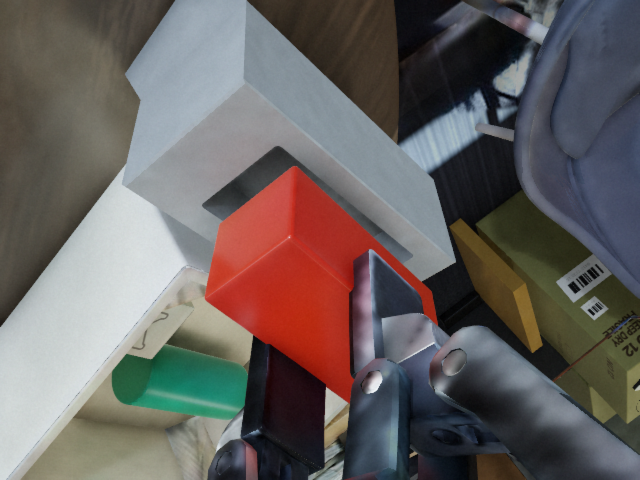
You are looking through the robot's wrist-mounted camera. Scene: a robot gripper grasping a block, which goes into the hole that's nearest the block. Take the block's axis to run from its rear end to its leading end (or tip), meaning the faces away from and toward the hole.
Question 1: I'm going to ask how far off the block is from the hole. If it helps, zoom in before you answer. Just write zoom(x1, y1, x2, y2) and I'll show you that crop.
zoom(140, 50, 520, 430)
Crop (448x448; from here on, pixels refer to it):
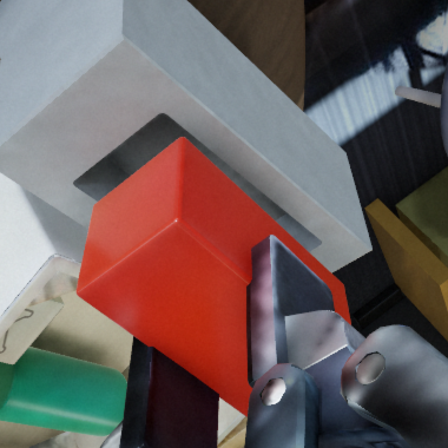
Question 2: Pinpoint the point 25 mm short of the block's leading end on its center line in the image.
(226, 320)
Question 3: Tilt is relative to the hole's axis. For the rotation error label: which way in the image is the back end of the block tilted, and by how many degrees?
Left, 3°
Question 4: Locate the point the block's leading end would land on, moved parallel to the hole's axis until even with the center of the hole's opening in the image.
(220, 212)
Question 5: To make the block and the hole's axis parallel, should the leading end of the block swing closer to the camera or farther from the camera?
closer
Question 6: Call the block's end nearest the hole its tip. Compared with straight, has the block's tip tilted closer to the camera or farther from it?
Farther from the camera.
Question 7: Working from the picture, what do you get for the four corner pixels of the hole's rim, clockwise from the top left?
(70, 183), (162, 111), (324, 243), (236, 295)
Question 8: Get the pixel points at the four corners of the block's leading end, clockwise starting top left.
(90, 204), (182, 131), (345, 283), (256, 337)
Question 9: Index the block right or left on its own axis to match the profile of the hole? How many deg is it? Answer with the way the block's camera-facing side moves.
0°
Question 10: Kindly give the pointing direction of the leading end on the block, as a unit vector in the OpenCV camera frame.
[-0.01, -0.62, 0.78]
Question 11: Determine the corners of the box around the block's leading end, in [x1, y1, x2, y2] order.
[90, 131, 345, 337]
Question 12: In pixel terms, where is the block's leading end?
(223, 245)
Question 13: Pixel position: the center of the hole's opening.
(204, 214)
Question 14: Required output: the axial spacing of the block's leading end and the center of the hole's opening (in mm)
11.4 mm
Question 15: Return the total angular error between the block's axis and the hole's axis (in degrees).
8°
